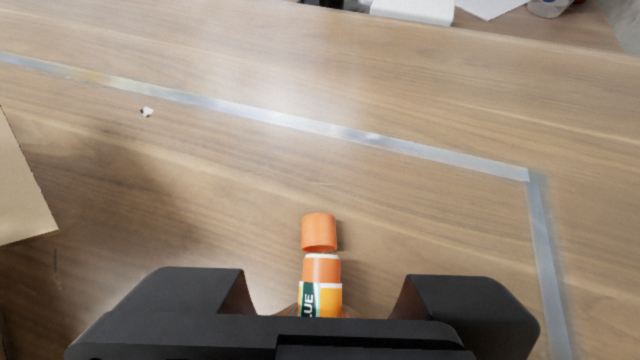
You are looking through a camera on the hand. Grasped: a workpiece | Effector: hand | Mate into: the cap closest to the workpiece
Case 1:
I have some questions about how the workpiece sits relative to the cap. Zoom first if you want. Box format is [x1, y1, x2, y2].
[280, 210, 390, 320]
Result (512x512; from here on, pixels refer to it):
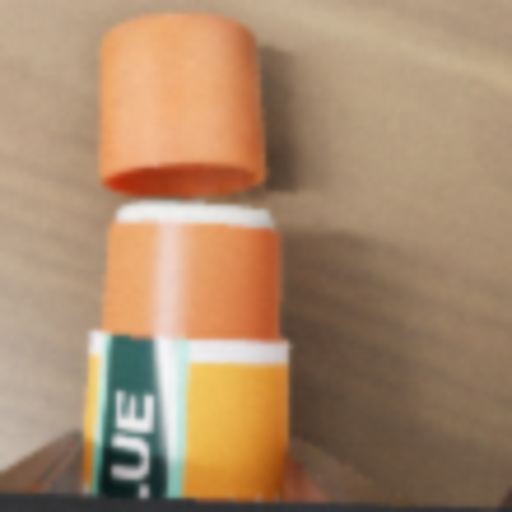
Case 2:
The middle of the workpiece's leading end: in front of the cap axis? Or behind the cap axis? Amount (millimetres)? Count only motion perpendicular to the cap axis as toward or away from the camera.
Can't tell exactly from this view: probably between 29.0 mm in front and 13.0 mm in front. A closer look or another angle would help.
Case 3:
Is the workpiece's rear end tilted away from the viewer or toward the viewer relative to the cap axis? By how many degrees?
5° away
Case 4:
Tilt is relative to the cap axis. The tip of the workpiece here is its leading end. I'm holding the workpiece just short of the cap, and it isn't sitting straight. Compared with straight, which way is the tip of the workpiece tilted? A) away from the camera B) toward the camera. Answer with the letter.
B
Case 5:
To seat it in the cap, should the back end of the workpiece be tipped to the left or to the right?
right
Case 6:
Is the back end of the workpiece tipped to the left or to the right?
left
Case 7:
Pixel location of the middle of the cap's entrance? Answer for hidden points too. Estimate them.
(183, 181)
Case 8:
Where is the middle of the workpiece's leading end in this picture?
(196, 210)
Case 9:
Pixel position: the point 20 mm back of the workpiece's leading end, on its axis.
(189, 362)
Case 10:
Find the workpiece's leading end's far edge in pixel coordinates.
(196, 216)
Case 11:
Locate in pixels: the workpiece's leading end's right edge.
(273, 214)
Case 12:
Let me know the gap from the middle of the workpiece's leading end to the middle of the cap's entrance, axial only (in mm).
7.6
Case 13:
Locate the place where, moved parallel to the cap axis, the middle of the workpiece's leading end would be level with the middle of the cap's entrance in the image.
(194, 157)
